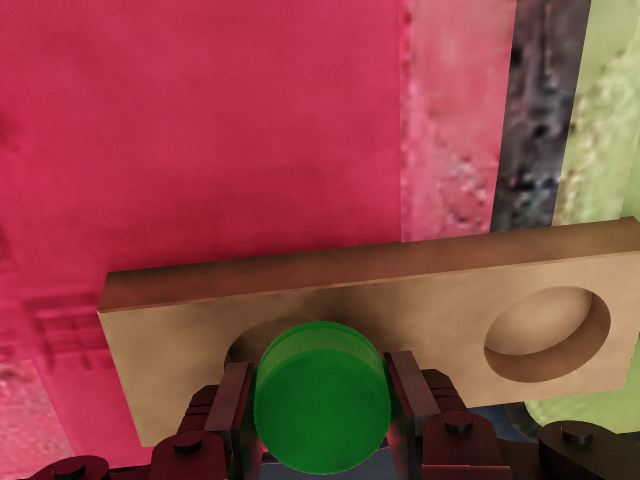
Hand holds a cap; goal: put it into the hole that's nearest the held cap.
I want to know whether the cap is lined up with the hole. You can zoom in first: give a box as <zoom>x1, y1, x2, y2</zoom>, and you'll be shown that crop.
<zoom>140, 180, 440, 480</zoom>
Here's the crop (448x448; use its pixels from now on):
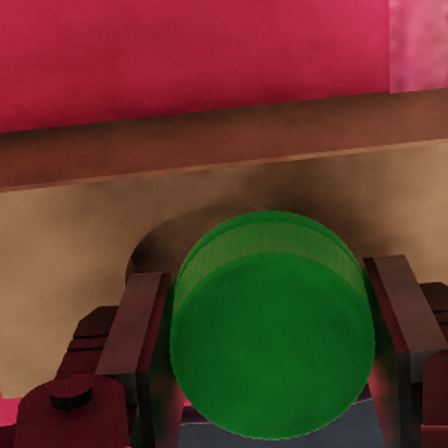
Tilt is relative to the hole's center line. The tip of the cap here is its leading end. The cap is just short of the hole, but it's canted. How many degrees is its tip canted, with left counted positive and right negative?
-3°
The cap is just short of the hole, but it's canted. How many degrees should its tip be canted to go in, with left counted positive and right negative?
+3°
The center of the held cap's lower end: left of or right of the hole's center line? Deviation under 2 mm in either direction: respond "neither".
Right
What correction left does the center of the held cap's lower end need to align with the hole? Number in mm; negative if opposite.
7.1
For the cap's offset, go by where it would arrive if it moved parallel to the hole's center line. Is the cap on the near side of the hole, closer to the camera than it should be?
Yes
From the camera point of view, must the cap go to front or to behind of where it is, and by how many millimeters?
To behind, 1.3 mm
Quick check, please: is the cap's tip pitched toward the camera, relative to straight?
No
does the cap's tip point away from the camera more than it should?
yes
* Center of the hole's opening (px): (224, 279)
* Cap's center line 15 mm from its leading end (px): (272, 344)
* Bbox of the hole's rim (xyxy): [125, 204, 321, 345]
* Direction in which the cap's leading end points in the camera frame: [-0.02, -0.25, 0.97]
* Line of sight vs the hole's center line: 45 degrees
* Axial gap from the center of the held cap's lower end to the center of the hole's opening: 6.7 mm
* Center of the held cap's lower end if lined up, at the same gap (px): (226, 309)
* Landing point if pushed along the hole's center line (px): (266, 268)
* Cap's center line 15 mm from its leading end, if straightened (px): (280, 372)
